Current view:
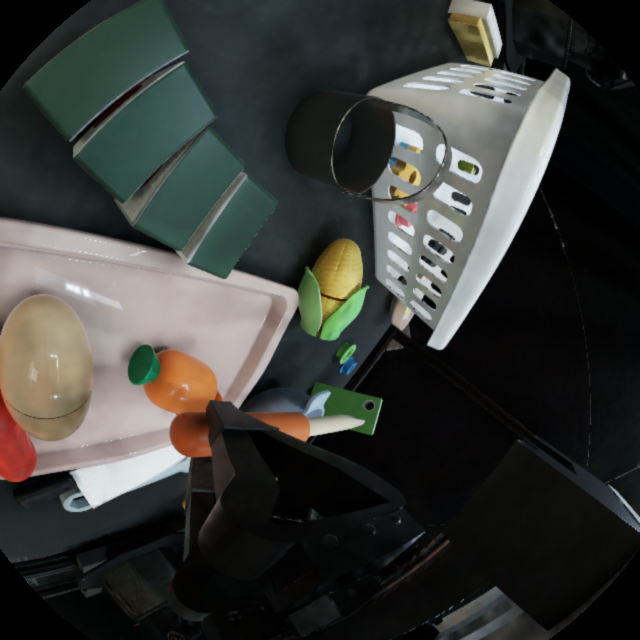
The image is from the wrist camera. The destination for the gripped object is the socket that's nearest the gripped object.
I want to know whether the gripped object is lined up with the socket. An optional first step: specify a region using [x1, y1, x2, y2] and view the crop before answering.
[280, 360, 380, 460]
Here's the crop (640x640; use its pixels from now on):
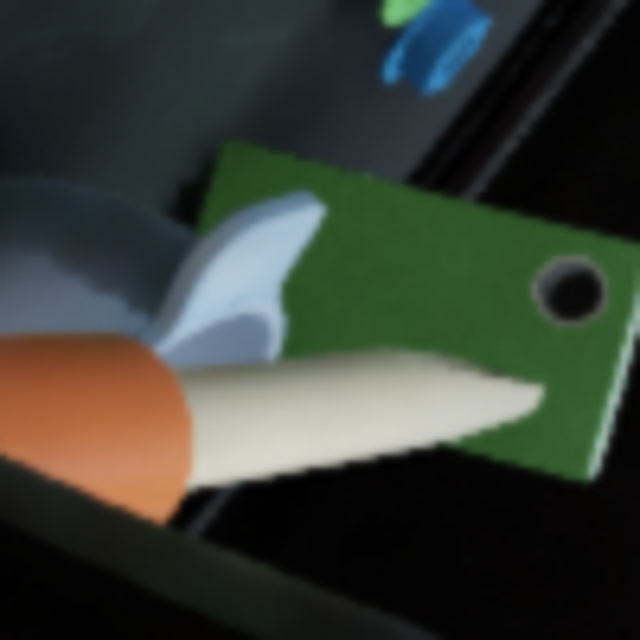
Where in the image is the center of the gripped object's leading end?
(498, 383)
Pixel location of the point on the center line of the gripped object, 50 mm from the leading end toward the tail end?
(272, 416)
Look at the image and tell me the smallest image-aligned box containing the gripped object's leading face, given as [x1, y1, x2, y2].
[452, 356, 545, 410]
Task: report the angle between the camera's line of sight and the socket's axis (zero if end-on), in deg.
4°
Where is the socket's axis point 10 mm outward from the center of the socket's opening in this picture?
(567, 288)
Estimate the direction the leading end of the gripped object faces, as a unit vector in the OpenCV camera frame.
[0.59, 0.23, 0.77]
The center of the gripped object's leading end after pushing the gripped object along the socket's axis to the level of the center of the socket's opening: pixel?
(570, 380)
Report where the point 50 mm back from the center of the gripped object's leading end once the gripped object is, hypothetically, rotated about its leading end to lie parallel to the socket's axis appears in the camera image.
(448, 385)
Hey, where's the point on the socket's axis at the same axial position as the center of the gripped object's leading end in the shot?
(499, 235)
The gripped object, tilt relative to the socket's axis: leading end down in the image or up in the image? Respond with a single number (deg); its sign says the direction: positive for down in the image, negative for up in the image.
-4
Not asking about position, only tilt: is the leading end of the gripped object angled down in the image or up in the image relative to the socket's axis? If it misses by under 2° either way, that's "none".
up
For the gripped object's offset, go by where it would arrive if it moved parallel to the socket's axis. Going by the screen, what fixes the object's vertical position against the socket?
Bring it higher
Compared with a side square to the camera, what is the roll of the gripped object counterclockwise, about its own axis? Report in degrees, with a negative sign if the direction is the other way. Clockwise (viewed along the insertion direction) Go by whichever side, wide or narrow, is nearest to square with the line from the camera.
-26
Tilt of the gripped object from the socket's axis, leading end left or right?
right
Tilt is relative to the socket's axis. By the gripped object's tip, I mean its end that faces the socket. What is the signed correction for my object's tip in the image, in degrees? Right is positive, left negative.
-22°
